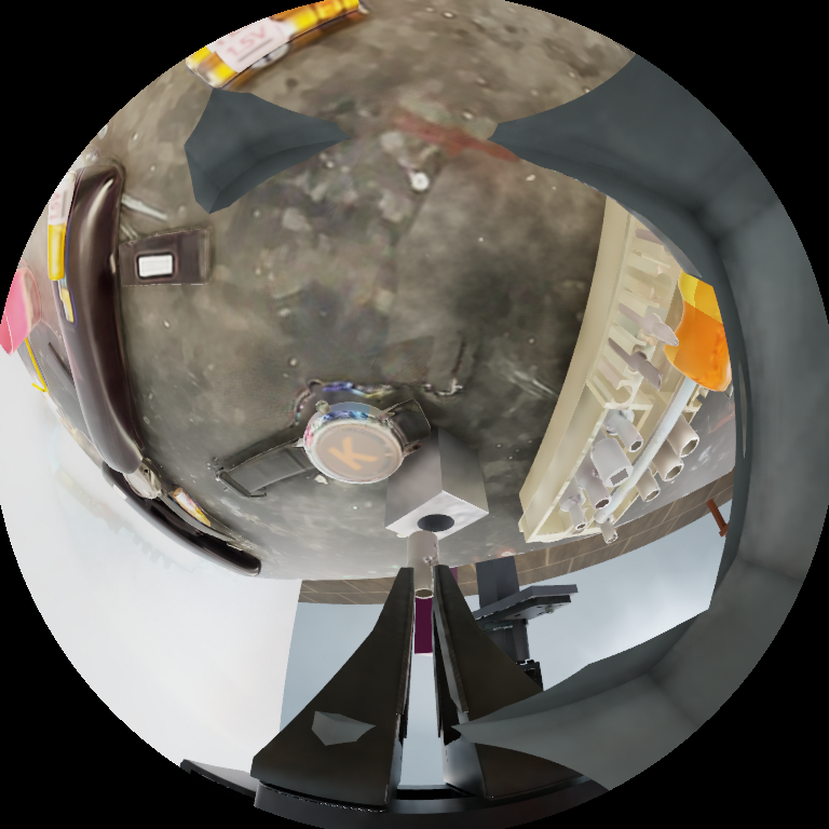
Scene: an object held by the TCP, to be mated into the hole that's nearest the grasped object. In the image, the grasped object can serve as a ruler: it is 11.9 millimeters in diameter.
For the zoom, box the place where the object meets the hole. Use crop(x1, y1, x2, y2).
crop(340, 480, 500, 640)
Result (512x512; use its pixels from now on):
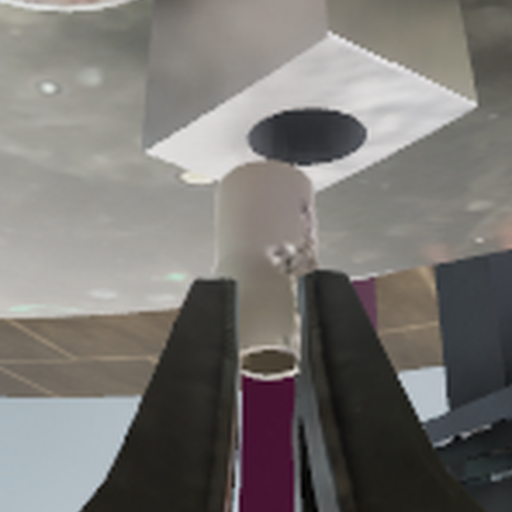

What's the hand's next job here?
Tilt the object's tail end 12.7° to the far side, pivoting on its leading end. Shift the object 5 mm right and 3 mm to the near side. Then slide it straight in.

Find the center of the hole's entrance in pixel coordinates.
[307, 138]

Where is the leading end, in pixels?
[265, 188]

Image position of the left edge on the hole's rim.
[246, 140]

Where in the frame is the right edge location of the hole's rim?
[367, 135]

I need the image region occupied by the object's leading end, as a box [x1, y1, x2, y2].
[216, 157, 313, 217]

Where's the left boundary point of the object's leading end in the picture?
[216, 190]

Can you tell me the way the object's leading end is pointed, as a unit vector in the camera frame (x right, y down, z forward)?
[0.01, -0.44, 0.90]

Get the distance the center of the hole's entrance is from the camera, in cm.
11.8 cm

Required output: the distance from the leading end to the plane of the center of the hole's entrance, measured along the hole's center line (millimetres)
5 mm

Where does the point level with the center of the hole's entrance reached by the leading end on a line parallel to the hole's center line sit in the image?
[264, 151]

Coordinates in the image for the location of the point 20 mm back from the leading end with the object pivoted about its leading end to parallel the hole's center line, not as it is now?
[266, 340]

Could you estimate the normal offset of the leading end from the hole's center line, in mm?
6 mm
